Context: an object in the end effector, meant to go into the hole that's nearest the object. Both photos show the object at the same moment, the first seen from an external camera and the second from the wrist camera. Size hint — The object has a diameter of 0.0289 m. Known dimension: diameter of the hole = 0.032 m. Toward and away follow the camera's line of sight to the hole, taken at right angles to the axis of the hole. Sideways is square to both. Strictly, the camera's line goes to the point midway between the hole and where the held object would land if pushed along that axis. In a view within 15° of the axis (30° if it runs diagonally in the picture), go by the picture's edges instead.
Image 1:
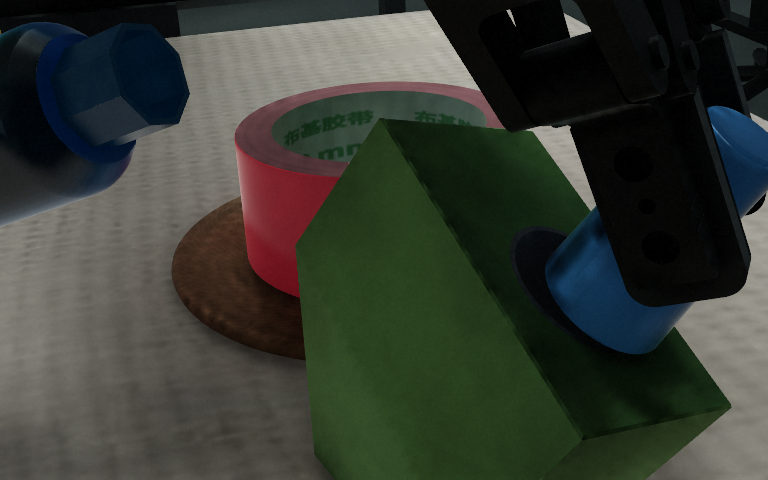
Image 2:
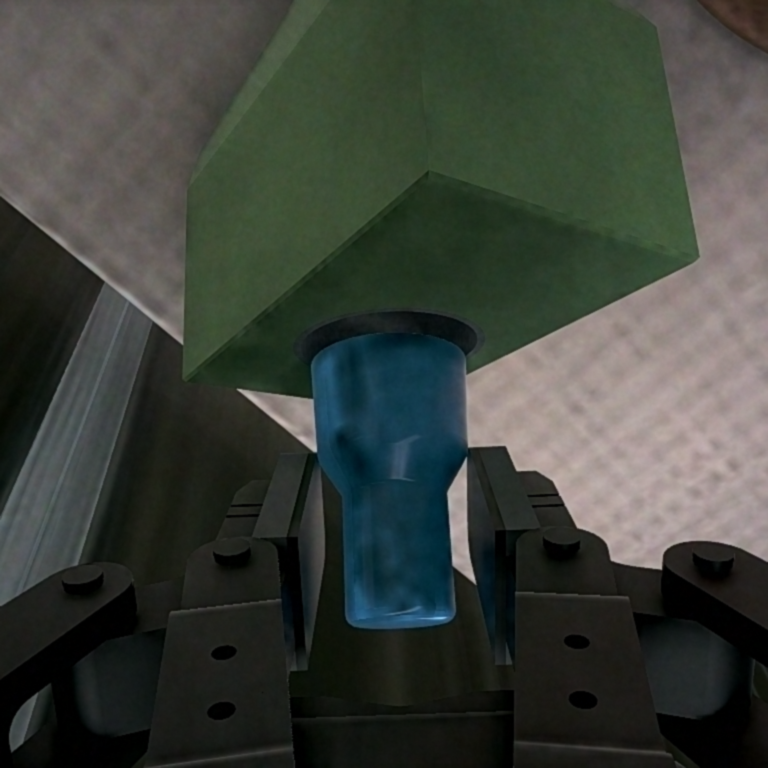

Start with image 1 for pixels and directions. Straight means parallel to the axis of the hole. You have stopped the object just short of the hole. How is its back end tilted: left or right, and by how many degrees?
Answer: Left, 2°
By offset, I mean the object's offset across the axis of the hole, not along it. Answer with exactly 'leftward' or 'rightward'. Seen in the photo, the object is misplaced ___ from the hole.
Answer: rightward
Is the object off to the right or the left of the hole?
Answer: It's off to the right.
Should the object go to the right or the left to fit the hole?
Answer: It should go to the left.
